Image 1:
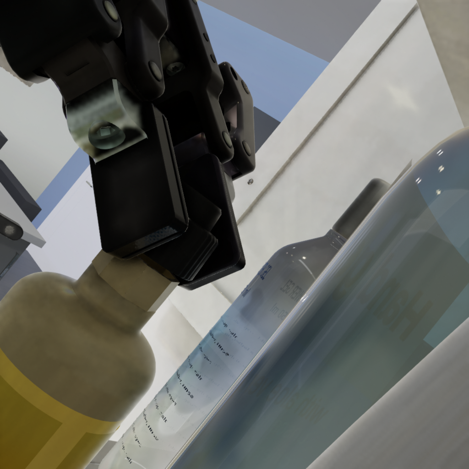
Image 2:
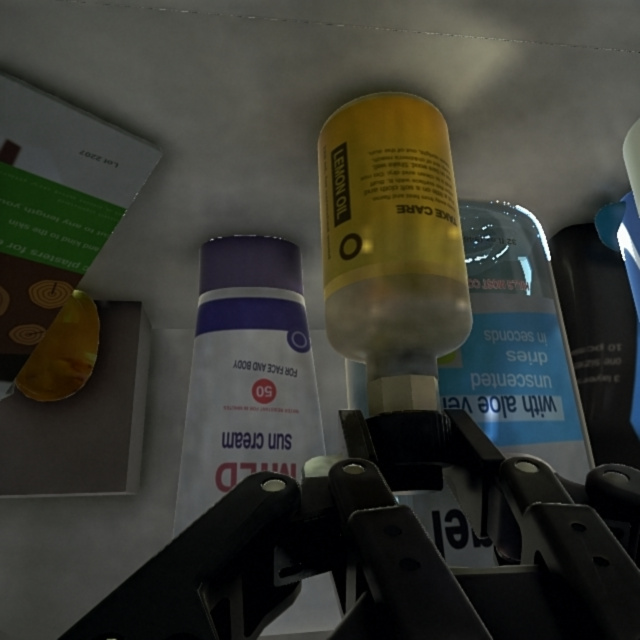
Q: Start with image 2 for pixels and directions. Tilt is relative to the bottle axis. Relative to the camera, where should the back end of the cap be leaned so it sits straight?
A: Away from the camera
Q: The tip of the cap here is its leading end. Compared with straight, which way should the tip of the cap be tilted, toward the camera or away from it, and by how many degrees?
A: Toward the camera, 3°
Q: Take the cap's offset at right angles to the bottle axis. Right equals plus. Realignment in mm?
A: 0.7 mm
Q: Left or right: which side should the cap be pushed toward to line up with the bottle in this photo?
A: right
